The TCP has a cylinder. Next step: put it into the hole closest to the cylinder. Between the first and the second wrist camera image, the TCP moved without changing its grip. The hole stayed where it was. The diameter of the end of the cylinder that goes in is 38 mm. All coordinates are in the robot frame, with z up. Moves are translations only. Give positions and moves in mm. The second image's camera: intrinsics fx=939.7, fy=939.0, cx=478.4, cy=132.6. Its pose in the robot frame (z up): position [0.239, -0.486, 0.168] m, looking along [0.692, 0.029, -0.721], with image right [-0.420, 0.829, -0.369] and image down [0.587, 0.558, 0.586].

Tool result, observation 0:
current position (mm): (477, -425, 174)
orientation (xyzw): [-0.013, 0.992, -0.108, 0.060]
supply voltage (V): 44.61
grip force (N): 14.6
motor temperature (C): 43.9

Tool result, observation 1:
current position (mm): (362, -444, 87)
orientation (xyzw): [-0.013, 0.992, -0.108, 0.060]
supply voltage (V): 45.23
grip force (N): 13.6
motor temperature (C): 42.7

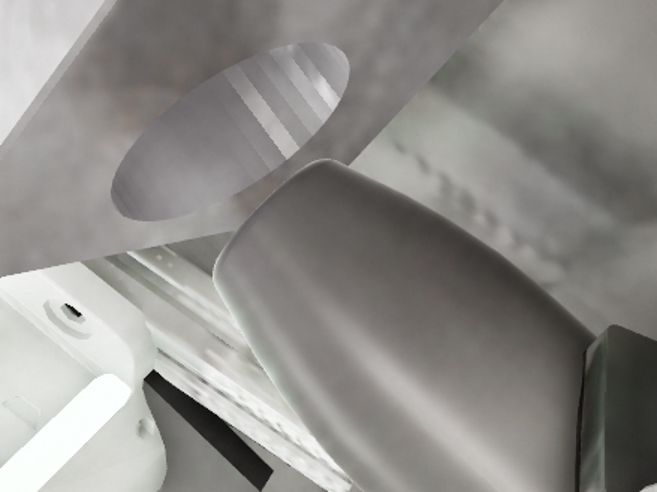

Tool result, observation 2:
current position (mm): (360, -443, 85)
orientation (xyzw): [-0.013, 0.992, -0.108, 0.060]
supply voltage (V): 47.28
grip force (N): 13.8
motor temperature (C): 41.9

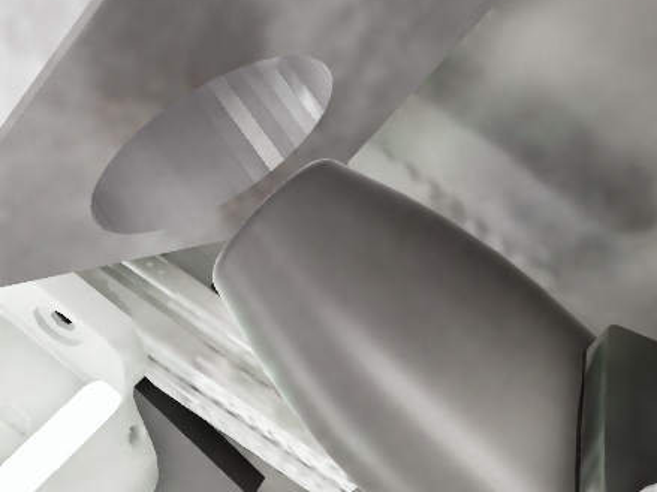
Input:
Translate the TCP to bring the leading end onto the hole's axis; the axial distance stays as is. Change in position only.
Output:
(2, 0, -1)

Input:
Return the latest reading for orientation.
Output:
[-0.013, 0.992, -0.108, 0.060]

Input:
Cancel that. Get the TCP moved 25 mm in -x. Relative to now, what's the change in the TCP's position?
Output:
(-25, 0, 0)

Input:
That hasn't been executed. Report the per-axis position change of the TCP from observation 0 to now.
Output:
(-117, -18, -89)

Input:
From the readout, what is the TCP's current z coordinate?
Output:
85 mm
